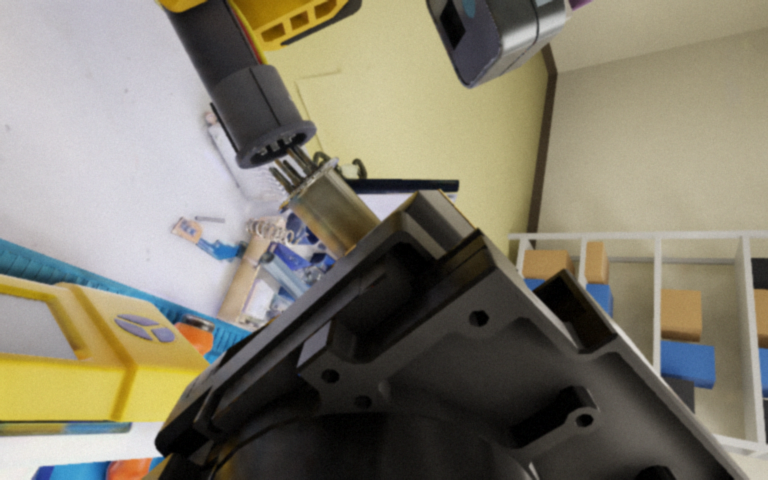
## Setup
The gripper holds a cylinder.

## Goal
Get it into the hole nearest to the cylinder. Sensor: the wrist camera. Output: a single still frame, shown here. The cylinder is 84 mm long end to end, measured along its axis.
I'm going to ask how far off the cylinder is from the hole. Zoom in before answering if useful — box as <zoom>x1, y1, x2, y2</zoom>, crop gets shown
<zoom>190, 90, 400, 300</zoom>
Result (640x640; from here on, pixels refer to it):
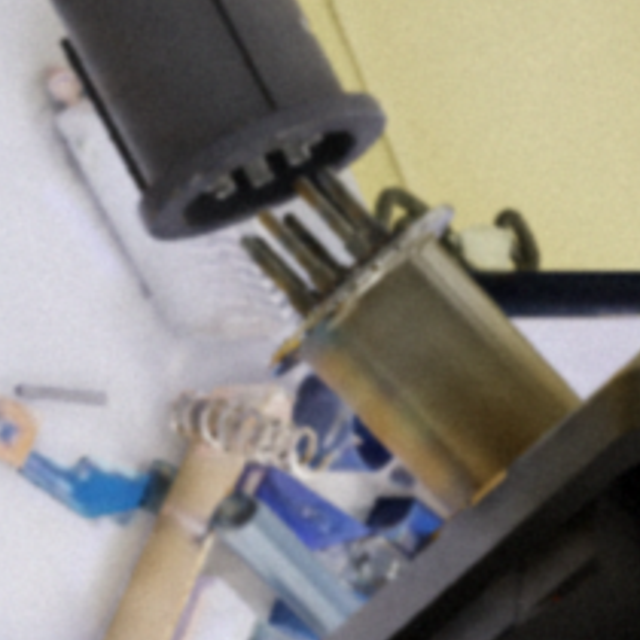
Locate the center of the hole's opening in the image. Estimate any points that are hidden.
(270, 179)
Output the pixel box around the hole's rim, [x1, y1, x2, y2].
[182, 132, 354, 223]
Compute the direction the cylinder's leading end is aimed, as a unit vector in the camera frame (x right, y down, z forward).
[-0.67, -0.73, -0.12]
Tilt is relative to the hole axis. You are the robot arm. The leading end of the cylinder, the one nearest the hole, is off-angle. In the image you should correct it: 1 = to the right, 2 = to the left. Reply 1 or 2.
1
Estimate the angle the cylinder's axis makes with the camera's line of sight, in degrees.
79.6 degrees
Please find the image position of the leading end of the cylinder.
(281, 205)
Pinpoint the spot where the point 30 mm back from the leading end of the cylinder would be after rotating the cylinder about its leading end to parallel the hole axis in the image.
(403, 436)
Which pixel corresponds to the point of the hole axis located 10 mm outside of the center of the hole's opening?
(311, 258)
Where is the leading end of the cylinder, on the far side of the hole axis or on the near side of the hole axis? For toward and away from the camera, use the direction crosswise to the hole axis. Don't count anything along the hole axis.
far side
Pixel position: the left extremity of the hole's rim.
(183, 220)
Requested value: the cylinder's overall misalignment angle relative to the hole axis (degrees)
15.6 degrees
